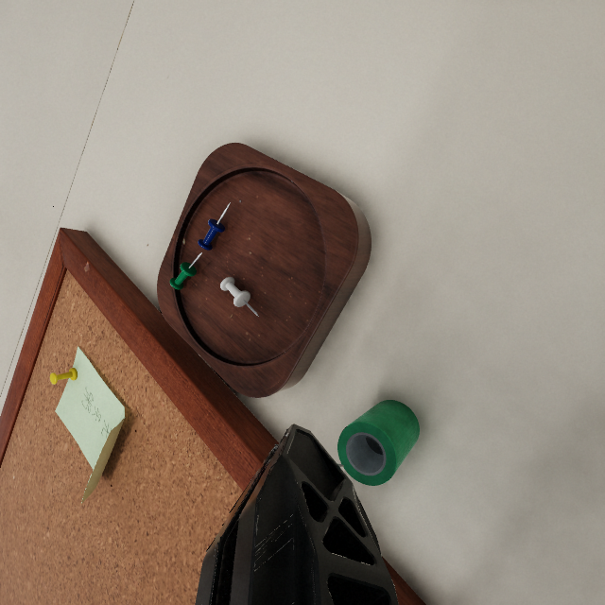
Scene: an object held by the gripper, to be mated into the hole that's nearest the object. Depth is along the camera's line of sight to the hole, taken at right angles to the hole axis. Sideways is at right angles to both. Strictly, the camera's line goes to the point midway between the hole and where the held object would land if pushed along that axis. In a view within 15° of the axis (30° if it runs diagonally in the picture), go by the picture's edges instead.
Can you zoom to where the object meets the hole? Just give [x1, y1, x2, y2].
[290, 410, 420, 540]
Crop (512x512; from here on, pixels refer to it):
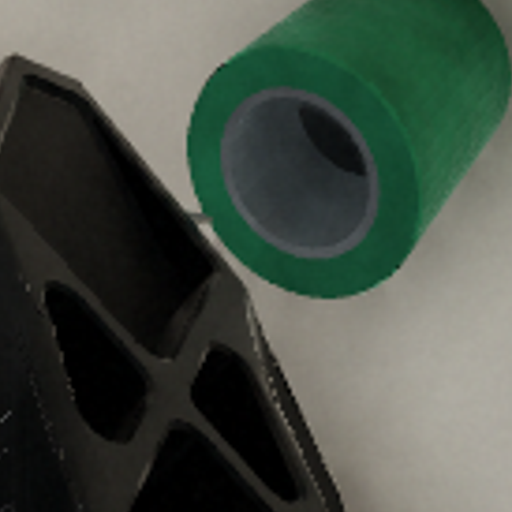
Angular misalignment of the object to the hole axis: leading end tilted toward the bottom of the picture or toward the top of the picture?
Down
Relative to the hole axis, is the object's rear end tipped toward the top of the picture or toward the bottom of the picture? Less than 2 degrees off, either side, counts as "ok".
Up
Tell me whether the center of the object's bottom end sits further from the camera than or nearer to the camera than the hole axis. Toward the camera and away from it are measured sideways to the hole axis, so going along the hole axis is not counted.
Further
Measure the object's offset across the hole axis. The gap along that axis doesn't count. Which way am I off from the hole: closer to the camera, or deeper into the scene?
Deeper into the scene.
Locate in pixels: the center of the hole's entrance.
x=297, y=172
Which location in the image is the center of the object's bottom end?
x=213, y=219
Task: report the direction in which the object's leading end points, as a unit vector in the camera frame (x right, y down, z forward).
[0.76, 0.30, 0.58]
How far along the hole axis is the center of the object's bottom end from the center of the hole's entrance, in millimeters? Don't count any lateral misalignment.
4.0 mm
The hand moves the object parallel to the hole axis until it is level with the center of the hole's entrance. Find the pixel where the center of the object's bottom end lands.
x=235, y=198
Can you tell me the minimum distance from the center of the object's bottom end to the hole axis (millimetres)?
5.9
